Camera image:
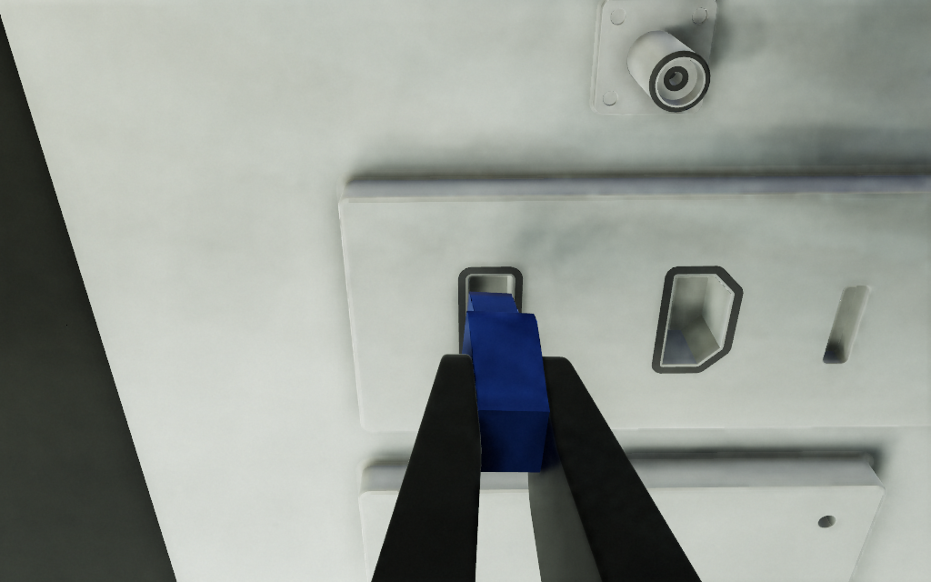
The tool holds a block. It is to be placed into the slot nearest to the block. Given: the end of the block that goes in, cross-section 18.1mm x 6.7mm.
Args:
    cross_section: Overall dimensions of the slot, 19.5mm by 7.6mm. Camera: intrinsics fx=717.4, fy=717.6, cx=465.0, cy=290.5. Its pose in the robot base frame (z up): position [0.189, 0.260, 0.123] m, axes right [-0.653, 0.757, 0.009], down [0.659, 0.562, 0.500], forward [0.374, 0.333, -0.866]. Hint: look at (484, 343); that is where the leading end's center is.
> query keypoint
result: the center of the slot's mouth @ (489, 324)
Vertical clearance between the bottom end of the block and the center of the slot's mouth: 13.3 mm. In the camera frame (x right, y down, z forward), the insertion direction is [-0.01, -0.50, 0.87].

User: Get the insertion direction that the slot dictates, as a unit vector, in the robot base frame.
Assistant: [0.00, 0.00, -1.00]
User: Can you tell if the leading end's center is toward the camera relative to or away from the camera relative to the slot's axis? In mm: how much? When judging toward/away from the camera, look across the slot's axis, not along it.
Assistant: toward, 4.9 mm
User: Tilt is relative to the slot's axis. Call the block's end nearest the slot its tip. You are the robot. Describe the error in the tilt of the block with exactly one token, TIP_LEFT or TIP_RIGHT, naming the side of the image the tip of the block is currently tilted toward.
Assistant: TIP_LEFT
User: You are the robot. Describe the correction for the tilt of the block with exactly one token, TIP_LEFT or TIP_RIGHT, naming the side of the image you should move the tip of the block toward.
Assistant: TIP_RIGHT
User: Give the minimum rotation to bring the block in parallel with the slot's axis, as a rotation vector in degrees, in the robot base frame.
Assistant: [1, 7, 0]
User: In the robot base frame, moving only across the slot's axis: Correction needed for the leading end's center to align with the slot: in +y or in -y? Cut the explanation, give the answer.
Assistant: +y
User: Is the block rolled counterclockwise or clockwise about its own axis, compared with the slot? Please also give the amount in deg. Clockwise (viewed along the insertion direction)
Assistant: clockwise, 6 degrees
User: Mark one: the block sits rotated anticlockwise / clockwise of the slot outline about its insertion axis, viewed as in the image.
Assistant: clockwise
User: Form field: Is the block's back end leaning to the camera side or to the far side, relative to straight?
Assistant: The back end leans 5° to the camera side.
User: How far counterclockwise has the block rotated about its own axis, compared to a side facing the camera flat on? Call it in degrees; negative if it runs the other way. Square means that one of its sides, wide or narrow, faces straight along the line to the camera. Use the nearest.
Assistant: -19
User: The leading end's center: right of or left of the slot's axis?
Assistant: left
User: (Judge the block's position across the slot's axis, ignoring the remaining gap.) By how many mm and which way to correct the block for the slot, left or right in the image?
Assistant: 1.2 mm right
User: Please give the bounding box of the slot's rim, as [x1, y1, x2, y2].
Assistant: [468, 276, 512, 368]
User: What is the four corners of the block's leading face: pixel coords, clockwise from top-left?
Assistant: (468, 291), (511, 293), (498, 392), (458, 391)
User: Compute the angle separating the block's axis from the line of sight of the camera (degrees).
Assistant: 30 degrees
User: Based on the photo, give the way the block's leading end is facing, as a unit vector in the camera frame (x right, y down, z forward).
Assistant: [-0.11, -0.42, 0.90]
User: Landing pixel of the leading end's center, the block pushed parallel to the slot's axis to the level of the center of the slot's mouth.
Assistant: (481, 300)
